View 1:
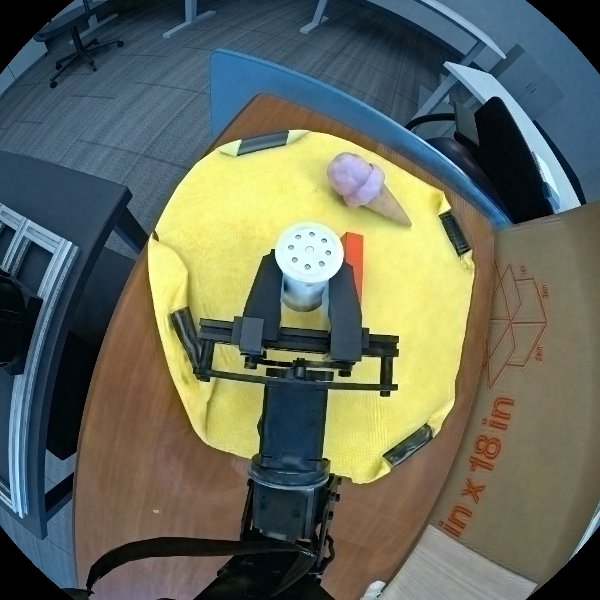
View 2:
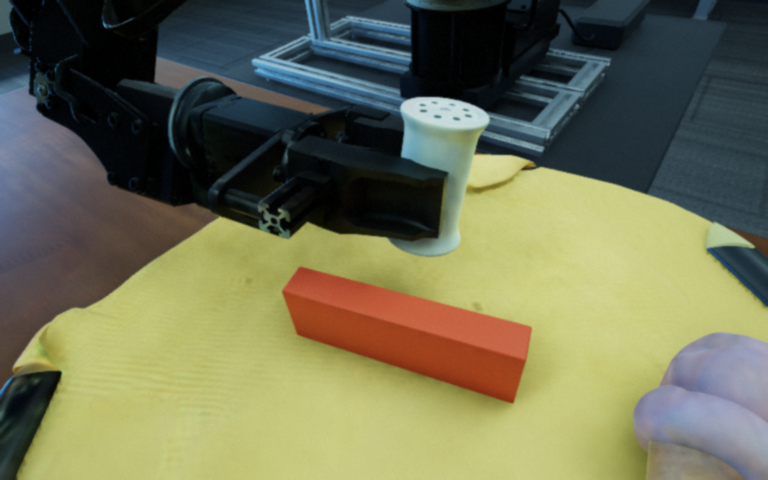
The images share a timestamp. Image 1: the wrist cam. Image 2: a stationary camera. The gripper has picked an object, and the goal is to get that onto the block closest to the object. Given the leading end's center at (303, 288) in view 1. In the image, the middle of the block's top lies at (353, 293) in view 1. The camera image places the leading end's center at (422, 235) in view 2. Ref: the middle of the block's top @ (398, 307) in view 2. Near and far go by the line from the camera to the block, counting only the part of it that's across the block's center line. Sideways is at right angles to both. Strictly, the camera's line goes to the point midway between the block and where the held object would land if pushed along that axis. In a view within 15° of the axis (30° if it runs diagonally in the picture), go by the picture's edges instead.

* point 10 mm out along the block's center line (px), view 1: (359, 290)
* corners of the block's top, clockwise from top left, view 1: (346, 230), (364, 235), (357, 362), (338, 360)
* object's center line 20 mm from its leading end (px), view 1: (305, 276)
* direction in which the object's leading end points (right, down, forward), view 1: [-0.05, 0.29, 0.96]
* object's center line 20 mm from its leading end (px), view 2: (430, 190)
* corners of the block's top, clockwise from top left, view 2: (298, 265), (532, 325), (526, 361), (280, 290)
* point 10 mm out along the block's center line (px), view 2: (397, 288)
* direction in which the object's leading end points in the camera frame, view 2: [-0.10, 0.82, 0.57]
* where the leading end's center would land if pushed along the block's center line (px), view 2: (422, 241)
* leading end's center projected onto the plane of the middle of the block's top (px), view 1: (301, 289)
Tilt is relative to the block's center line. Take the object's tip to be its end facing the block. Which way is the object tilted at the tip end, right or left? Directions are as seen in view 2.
Left
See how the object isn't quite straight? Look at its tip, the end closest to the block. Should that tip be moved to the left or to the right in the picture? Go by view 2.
Right
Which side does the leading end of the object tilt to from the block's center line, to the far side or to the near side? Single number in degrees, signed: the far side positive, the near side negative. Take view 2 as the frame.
-8
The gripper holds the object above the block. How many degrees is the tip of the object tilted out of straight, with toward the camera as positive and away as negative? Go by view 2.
+8°
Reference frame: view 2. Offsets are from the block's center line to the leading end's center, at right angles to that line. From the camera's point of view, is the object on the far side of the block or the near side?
The far side
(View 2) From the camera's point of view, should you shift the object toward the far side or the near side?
The near side
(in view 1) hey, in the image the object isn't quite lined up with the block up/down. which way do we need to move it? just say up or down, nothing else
down
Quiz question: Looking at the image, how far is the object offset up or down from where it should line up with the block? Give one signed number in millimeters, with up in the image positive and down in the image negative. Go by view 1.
+18.5 mm
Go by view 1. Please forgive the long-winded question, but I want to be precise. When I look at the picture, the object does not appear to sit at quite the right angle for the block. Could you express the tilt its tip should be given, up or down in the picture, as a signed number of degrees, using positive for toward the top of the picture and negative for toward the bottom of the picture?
+11°
